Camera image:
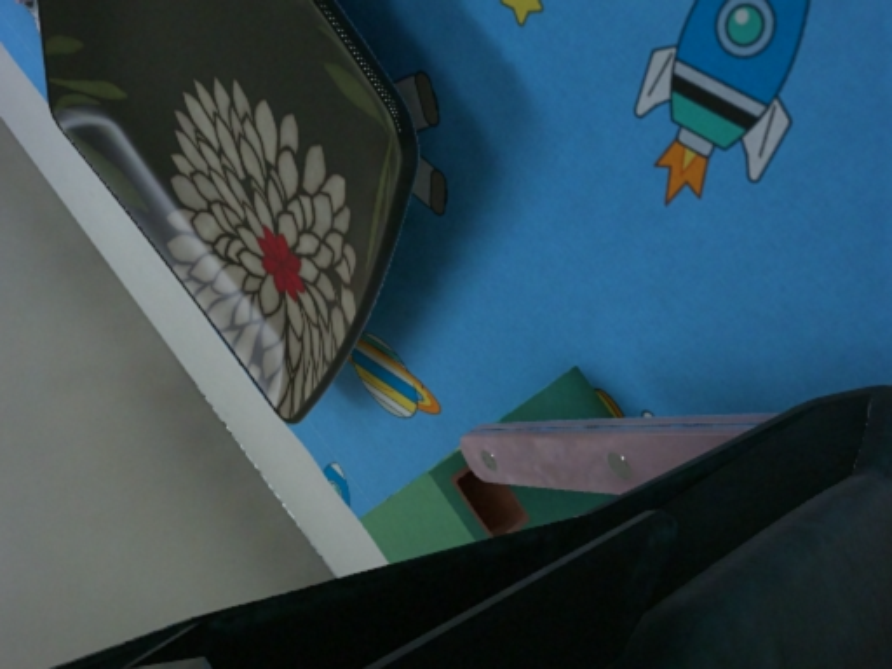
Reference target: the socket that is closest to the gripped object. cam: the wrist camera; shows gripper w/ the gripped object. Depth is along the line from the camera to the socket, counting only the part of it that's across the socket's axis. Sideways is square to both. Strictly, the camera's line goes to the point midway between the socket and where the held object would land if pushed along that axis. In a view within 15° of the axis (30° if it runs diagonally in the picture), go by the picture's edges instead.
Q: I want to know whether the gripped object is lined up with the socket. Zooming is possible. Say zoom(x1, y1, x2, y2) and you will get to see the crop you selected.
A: zoom(290, 340, 530, 580)
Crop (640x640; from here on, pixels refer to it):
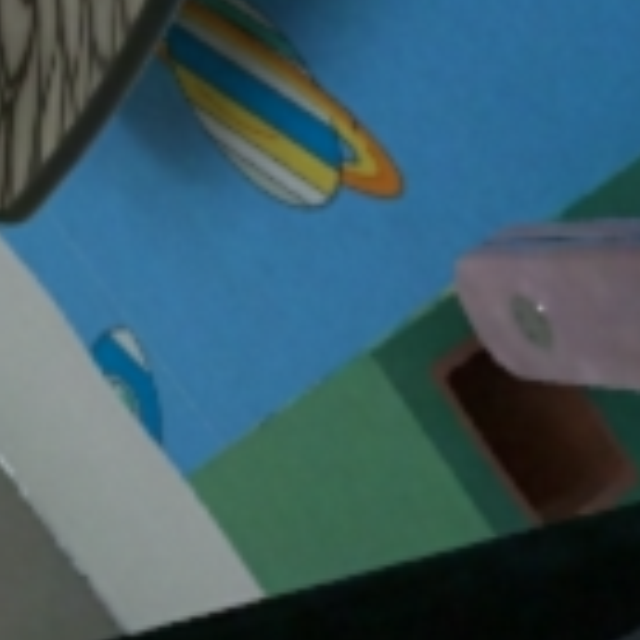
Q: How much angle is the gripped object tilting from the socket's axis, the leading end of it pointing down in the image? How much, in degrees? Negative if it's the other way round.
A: -16
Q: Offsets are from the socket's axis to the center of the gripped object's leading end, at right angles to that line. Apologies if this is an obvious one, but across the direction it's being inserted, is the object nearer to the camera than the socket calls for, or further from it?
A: nearer
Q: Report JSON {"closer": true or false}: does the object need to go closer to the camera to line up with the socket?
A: {"closer": false}
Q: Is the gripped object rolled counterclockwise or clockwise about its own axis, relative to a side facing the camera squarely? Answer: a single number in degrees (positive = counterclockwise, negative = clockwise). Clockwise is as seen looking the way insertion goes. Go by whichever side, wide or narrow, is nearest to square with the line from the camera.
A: 32
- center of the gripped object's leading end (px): x=492, y=301
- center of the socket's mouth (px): x=536, y=424
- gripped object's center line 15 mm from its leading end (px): x=577, y=303
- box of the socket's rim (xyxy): [440, 316, 630, 536]
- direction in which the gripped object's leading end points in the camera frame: [-0.45, 0.12, 0.89]
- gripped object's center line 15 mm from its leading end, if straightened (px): x=566, y=253
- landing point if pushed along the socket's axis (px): x=453, y=326
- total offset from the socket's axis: 12 mm
